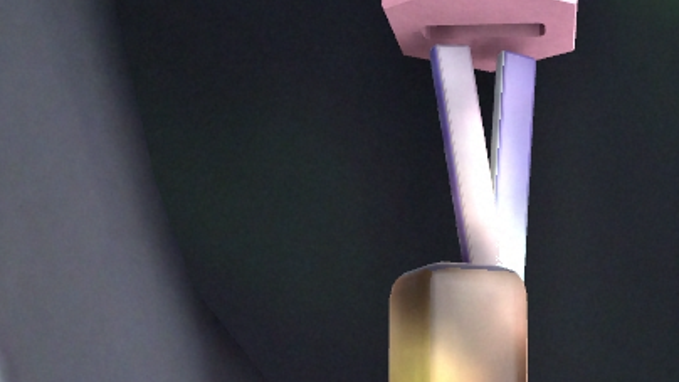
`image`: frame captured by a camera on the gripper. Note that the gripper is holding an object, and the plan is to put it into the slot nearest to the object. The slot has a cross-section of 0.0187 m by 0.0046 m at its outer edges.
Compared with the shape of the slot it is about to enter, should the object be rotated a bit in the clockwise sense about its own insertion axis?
No
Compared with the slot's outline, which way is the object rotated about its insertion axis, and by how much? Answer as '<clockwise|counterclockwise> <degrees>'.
clockwise 30.4
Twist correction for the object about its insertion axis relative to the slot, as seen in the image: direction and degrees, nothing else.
counterclockwise 30.4°
